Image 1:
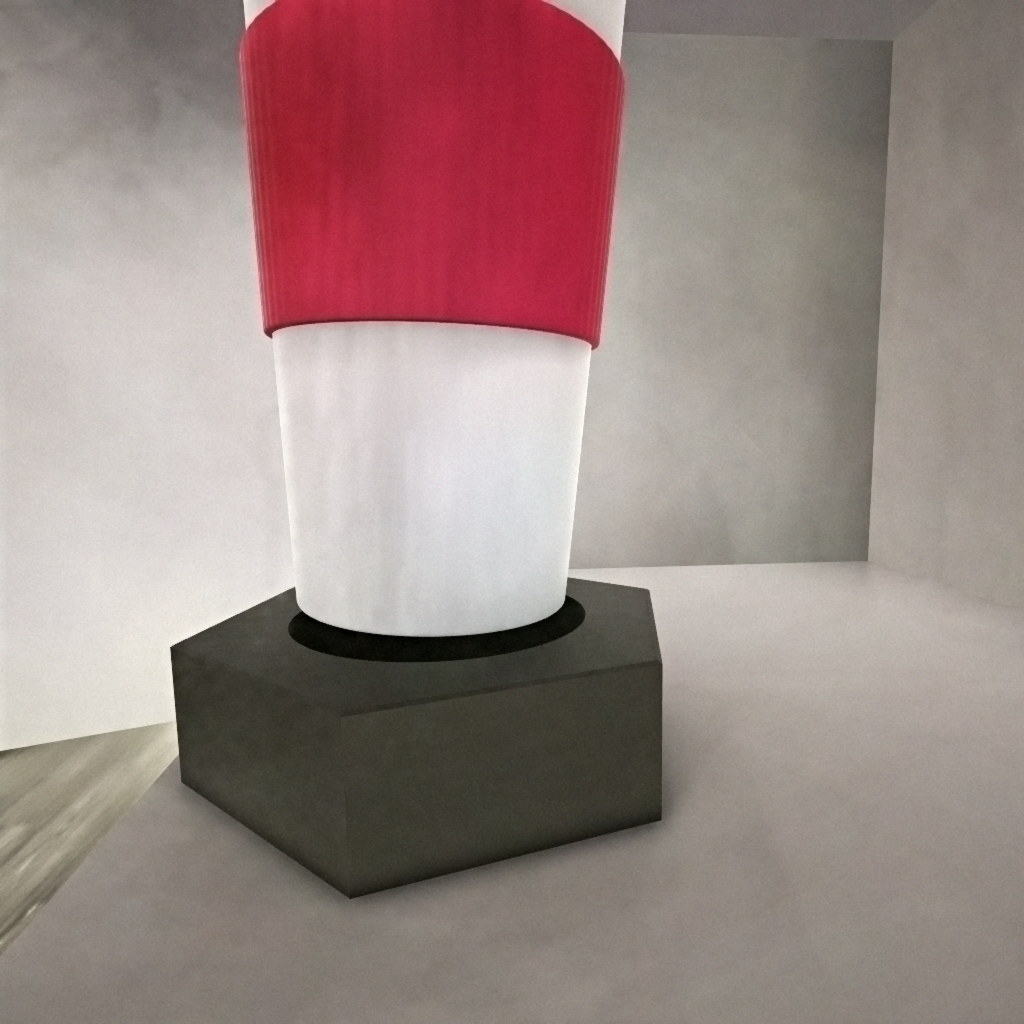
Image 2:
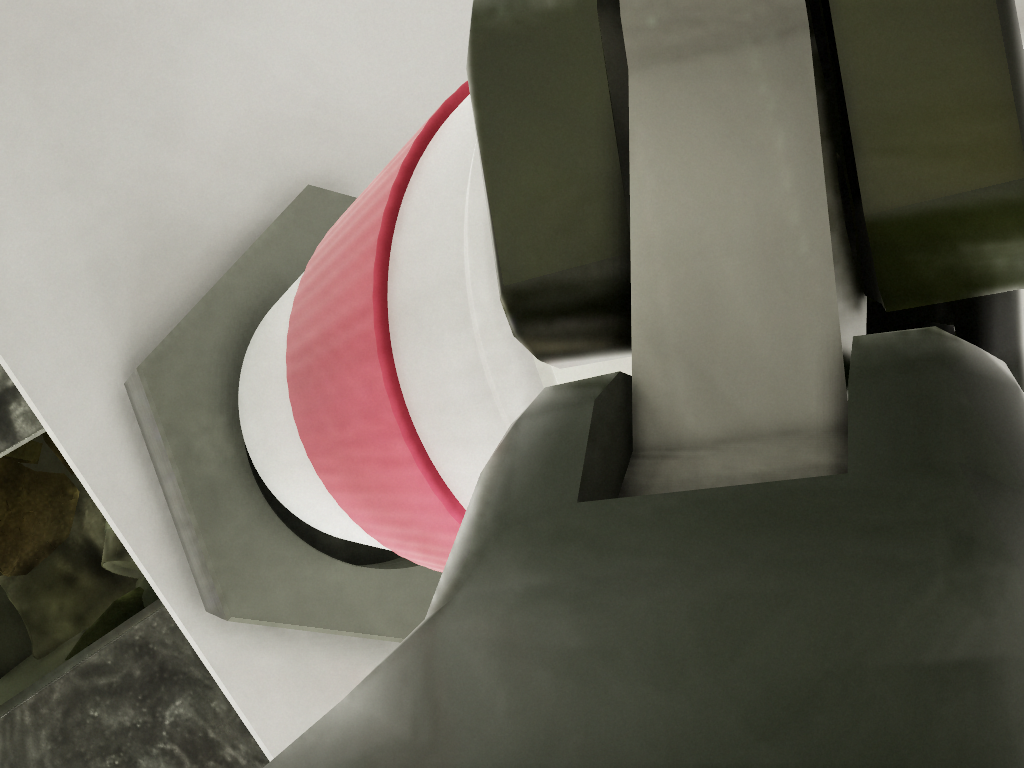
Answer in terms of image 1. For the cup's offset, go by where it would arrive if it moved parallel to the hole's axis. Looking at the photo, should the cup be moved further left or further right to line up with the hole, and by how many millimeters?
Further right, 1 mm
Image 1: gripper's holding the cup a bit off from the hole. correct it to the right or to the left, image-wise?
to the right
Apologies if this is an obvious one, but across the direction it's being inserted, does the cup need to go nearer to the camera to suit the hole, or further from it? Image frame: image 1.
nearer
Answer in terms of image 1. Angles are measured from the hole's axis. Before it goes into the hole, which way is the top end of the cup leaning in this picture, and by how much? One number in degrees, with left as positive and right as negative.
-2°
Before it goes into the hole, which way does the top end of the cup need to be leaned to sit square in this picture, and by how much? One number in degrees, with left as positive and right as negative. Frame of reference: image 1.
2°
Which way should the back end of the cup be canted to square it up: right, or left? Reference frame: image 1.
It should be canted left.
